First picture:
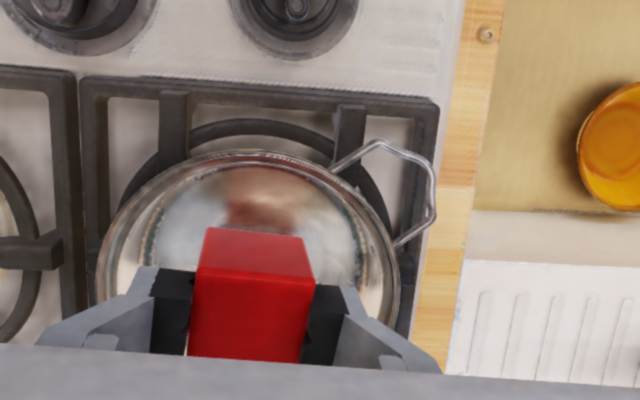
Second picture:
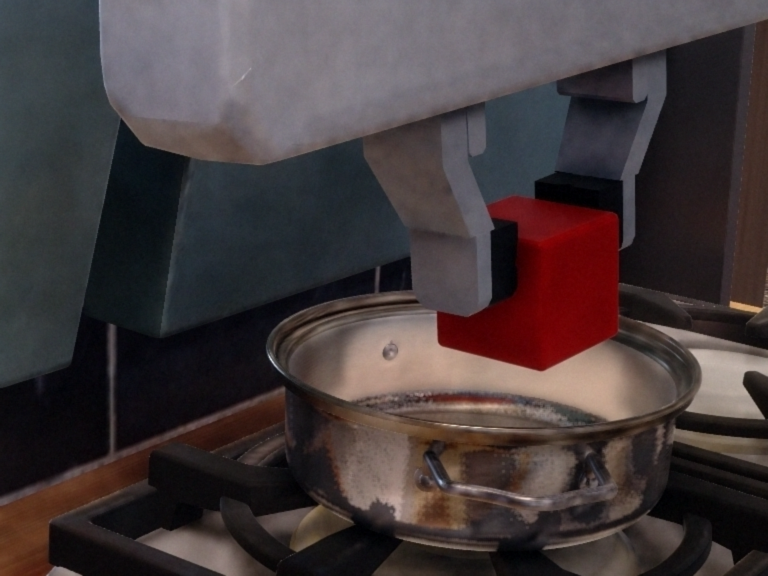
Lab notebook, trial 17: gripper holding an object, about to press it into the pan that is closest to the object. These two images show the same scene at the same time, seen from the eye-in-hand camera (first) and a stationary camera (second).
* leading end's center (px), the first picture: [249, 274]
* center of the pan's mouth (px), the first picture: [251, 299]
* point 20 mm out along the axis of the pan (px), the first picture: [246, 331]
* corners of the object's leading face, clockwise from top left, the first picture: [205, 224], [304, 236], [288, 319], [195, 311]
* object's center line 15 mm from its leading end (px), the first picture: [249, 299]
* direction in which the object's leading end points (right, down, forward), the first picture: [-0.14, -0.32, 0.94]
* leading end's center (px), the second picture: [528, 341]
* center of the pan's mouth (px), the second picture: [483, 351]
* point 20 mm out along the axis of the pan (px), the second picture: [489, 267]
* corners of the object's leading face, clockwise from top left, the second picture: [434, 347], [514, 311], [620, 335], [542, 375]
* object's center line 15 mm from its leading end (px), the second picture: [527, 277]
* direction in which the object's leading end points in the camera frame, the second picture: [0.04, 0.95, 0.31]
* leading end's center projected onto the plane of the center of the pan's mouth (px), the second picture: [526, 361]
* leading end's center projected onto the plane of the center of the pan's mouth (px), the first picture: [250, 268]
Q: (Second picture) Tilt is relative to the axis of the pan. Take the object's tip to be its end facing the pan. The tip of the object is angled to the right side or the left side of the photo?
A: It is angled to the right side.
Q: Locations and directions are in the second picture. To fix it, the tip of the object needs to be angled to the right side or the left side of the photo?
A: It needs to be angled to the left side.
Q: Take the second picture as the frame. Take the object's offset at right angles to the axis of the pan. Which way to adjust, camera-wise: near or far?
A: Far.
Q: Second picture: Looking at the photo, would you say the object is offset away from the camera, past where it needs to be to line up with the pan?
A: No
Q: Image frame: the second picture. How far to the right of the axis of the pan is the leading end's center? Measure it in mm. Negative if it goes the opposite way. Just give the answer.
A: 10
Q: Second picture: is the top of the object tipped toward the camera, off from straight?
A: yes
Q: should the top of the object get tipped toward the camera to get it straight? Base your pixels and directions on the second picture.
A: no
